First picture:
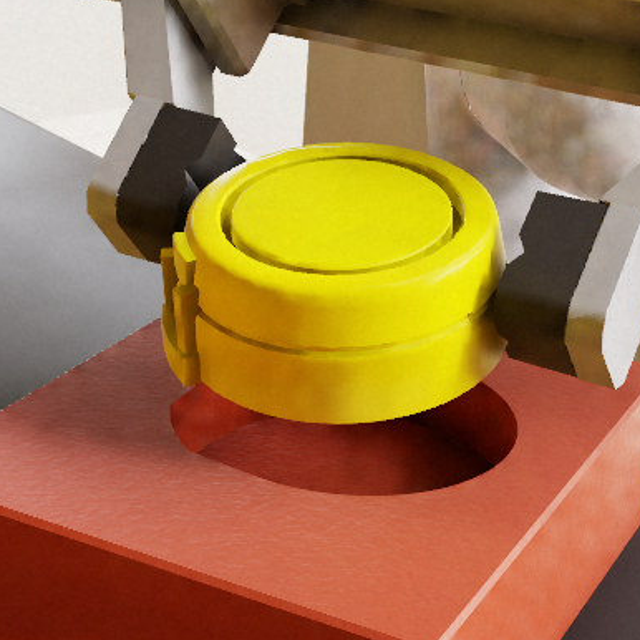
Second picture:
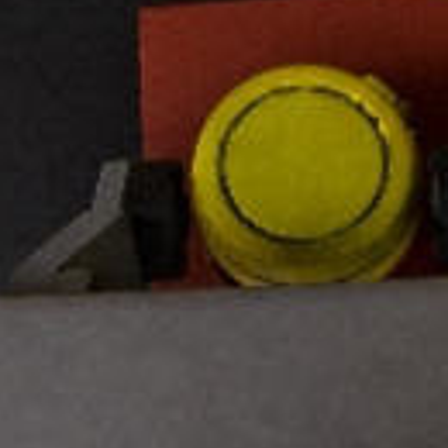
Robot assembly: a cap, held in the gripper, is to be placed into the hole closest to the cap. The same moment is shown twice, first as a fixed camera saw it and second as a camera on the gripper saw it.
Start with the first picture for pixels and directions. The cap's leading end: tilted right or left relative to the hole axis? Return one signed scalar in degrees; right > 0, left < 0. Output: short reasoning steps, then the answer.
Leading end at (337, 329)
10 mm back along its center line: (335, 266)
If it were straight, that would be at (341, 260)
The difference has a component of 6.3 px left
At about 7.63 px/mm, that's 6.3 / 7.63 = 0.8 mm
Its tail end leans asin(0.8 / 10) = 5° that way, so its leading end points right
=> 5
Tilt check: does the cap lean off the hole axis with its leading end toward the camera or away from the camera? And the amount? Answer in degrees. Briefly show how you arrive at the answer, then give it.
Leading end at (337, 329)
10 mm back along its center line: (335, 266)
If it were straight, that would be at (341, 260)
The difference has a component of 4.9 px toward the camera
At about 2.74 px/mm, that's 4.9 / 2.74 = 1.8 mm
Its tail end leans asin(1.8 / 10) = 10° that way, so its leading end points away from the camera
=> 10° away
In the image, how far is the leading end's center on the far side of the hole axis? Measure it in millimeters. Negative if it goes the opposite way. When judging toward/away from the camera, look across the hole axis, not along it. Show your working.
Leading end at (337, 329), hole at (344, 414)
Gap along the axis ≈ 12.0 mm
Pushed straight in, it lands at (331, 410)
Its miss has a component of 3.5 px away from the camera
Scale that way ≈ 3.27 px/mm
Offset = 3.5 / 3.27 = 1.1 mm
=> 1.1
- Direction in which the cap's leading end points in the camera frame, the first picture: [0.01, 0.86, 0.51]
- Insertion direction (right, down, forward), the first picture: [-0.07, 0.93, 0.35]
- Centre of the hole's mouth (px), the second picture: (304, 200)
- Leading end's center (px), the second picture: (312, 191)
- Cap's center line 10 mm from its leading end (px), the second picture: (310, 173)
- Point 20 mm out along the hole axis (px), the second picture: (300, 184)
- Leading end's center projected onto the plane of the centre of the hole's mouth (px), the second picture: (315, 200)
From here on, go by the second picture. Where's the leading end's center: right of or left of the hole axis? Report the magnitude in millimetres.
2.1 mm right
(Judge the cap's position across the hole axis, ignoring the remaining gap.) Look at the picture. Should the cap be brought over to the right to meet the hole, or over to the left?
left
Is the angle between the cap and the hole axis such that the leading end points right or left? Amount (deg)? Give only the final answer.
1° right
